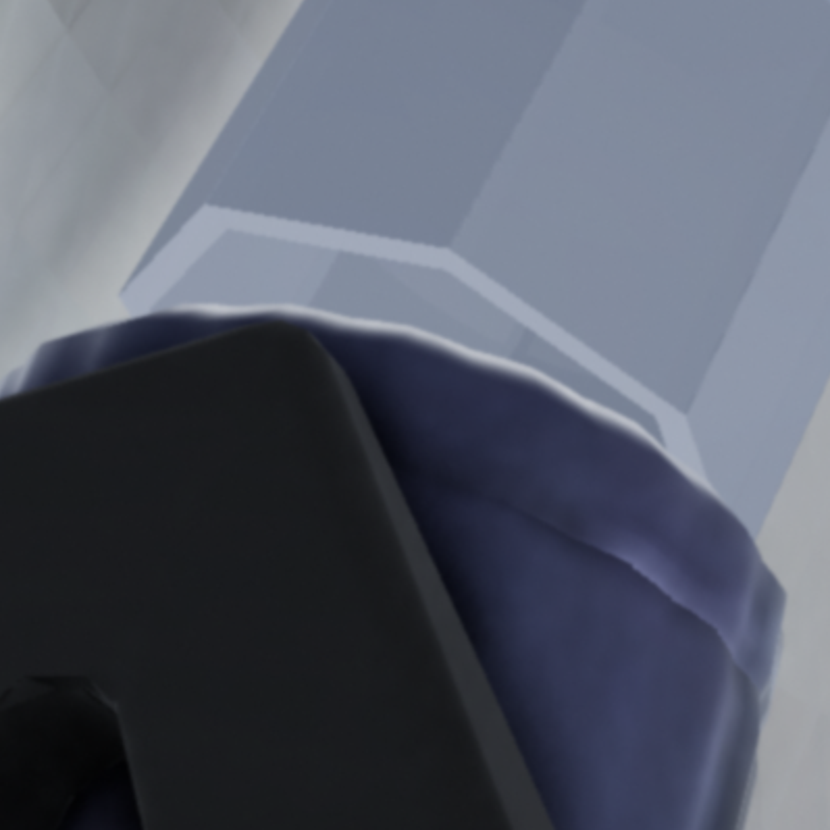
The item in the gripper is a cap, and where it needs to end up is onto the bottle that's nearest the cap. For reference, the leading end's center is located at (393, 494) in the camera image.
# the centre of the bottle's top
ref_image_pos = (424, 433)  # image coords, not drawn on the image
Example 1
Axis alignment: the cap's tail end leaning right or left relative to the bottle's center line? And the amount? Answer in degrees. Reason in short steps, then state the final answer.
Leading end at (393, 494)
10 mm back along its center line: (329, 708)
If it were straight, that would be at (288, 689)
The difference has a component of 44.5 px right
At about 24.48 px/mm, that's 44.5 / 24.48 = 1.8 mm
Its tail end leans asin(1.8 / 10) = 10° that way, so its leading end points left
Answer: 10° right
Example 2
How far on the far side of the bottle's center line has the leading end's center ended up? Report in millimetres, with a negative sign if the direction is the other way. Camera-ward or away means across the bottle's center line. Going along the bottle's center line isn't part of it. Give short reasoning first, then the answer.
Leading end at (393, 494), bottle at (424, 433)
Gap along the axis ≈ 3.2 mm
Pushed straight on, it lands at (425, 435)
Its miss has a component of 1.7 px away from the camera
Scale that way ≈ 10.37 px/mm
Offset = 1.7 / 10.37 = 0.2 mm
Answer: 0.2
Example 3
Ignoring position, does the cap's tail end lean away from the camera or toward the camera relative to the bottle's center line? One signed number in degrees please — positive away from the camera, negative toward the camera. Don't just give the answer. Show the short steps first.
If it were straight, the cap would be seen about 65° from end-on
It's seen about 66° from end-on
Its tail end leans 66 - 65 = 1° away from the camera, so its leading end points toward the camera
Answer: 1
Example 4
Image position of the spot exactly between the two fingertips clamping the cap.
(371, 595)
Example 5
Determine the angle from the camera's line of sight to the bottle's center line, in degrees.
63
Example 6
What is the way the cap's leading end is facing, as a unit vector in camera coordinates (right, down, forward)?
[0.28, -0.86, 0.42]
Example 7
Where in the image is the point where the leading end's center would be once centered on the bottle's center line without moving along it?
(392, 492)
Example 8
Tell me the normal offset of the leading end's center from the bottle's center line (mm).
0.2
